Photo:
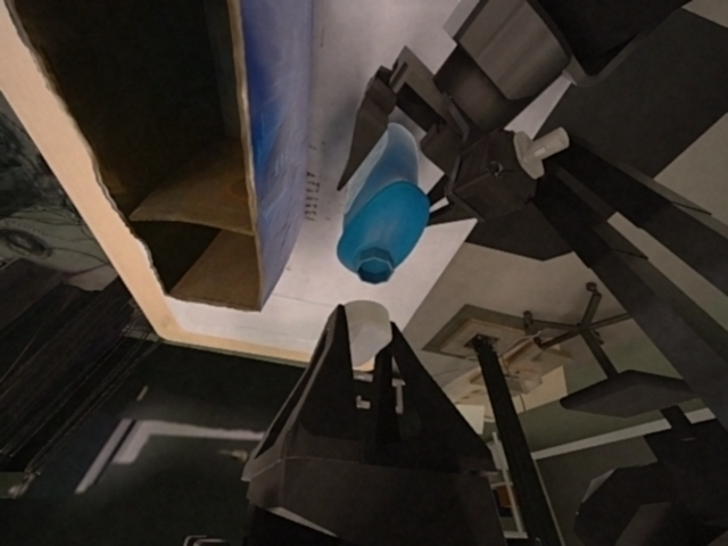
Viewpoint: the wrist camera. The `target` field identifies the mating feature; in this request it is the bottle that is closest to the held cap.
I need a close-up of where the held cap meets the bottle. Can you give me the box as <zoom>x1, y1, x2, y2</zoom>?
<zoom>290, 220, 450, 380</zoom>
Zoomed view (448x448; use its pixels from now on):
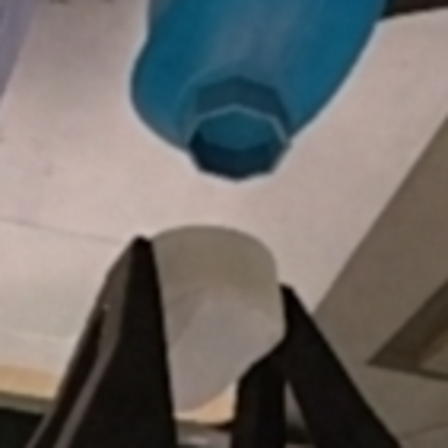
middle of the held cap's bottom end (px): [202, 272]
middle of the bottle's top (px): [236, 146]
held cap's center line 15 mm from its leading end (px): [202, 335]
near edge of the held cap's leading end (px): [203, 223]
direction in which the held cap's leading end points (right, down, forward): [0.00, -0.69, 0.72]
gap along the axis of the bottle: 35.1 mm
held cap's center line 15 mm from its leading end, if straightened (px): [197, 335]
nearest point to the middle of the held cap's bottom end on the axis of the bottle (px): [231, 265]
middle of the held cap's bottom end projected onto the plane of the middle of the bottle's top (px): [210, 154]
